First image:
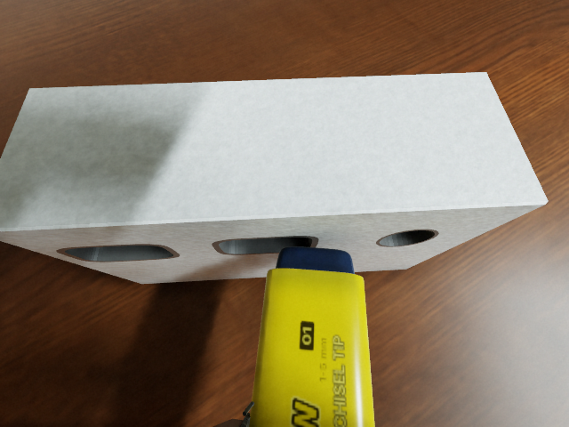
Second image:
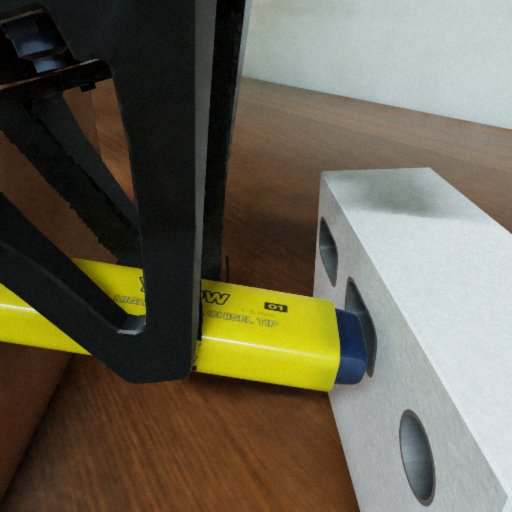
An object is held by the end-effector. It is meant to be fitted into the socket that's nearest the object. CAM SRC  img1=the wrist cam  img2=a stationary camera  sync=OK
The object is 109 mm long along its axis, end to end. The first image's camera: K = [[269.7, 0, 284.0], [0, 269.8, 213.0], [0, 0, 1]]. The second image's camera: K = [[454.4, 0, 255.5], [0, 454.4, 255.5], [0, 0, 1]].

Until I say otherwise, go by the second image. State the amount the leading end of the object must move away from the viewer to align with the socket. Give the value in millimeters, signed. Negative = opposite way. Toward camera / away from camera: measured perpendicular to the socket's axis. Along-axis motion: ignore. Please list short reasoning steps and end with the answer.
The second image: leading end at (360, 348), socket at (358, 323)
The first image: leading end at (314, 253), socket at (266, 246)
Let g be the gap along the axis, d the offset away from the second image's camera, and s the offset downward in the second image
s ≈ 6.1 mm
In the second image it looks 0.1 mm out along the axis: 0.96 g + 0.26 d - 0.01 s = 0.1
In the first image it looks 12.8 mm across the axis (right is positive): -0.73 d + 0.68 s = 12.8
Solving: g = 3.4 mm, d = -11.9 mm
Final answer: 11.9
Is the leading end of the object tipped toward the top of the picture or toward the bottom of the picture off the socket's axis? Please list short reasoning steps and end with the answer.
Leading end at (360, 348)
50 mm back along its center line: (151, 314)
If it were straight, that would be at (146, 360)
The difference has a component of 45.1 px toward the top of the picture
At about 4.36 px/mm, that's 45.1 / 4.36 = 10.3 mm
Its rear end leans asin(10.3 / 50) = 12° that way, so its leading end points toward the bottom of the picture
Final answer: Down
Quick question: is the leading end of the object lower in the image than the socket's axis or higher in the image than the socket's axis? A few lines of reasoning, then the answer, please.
Leading end at (360, 348), socket at (358, 323)
Gap along the axis ≈ 3.4 mm
Pushed straight in, it lands at (374, 347)
Its miss has a component of 24.6 px toward the bottom of the picture
Scale that way ≈ 4.06 px/mm
Offset = 24.6 / 4.06 = 6.1 mm
Final answer: Lower
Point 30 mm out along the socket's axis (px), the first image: (270, 367)
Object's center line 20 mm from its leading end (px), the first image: (312, 333)
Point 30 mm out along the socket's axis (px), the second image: (245, 329)
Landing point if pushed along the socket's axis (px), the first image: (313, 240)
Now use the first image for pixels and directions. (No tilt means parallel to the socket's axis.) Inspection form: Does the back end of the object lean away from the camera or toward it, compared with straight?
The back end leans 9° toward the camera.
